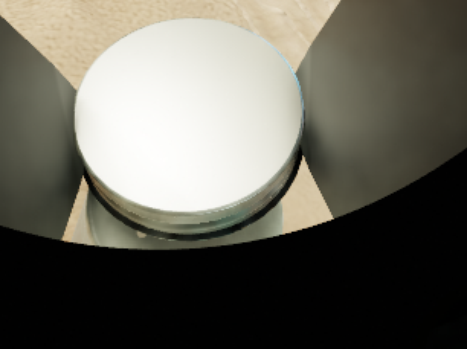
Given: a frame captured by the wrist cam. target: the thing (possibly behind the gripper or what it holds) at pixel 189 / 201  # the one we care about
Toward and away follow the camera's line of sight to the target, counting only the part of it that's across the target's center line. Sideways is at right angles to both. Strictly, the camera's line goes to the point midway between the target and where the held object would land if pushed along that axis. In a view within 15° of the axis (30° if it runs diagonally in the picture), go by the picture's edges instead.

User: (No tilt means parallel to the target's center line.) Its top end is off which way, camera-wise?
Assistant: Toward the camera.
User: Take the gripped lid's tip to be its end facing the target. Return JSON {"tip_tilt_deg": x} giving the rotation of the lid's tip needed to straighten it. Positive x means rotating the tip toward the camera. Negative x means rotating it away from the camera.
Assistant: {"tip_tilt_deg": 8}
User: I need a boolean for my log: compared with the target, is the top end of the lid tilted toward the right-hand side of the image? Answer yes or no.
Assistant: no
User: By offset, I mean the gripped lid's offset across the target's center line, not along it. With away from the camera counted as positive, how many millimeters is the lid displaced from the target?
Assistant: 11 mm
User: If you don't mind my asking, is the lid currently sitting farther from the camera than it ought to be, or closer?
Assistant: farther
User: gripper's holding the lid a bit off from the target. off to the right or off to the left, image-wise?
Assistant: to the left
